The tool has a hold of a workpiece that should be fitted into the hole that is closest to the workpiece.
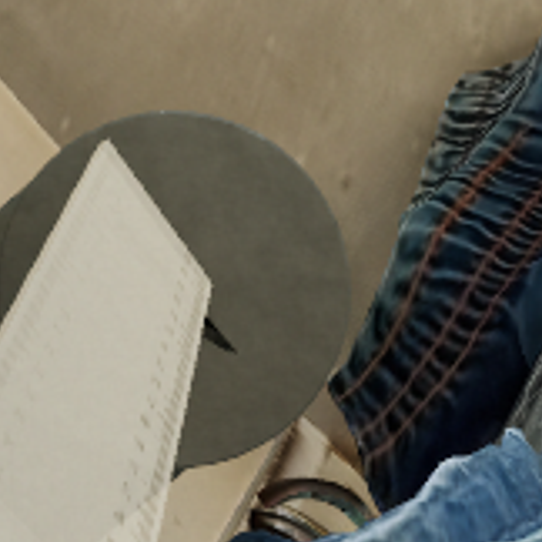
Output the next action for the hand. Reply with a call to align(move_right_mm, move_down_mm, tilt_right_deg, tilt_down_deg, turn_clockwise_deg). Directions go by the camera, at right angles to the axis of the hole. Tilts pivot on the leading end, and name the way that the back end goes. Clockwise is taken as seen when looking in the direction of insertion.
align(3.2, 15.0, 4, -10, -5)
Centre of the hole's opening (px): [172, 288]
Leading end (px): [155, 214]
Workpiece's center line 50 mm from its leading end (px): [132, 277]
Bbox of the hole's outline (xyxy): [111, 219, 237, 352]
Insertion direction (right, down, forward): [0.04, 0.08, 1.00]
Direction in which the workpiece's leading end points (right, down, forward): [0.11, -0.09, 0.99]
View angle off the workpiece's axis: 12.9°
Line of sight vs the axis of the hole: 4.4°
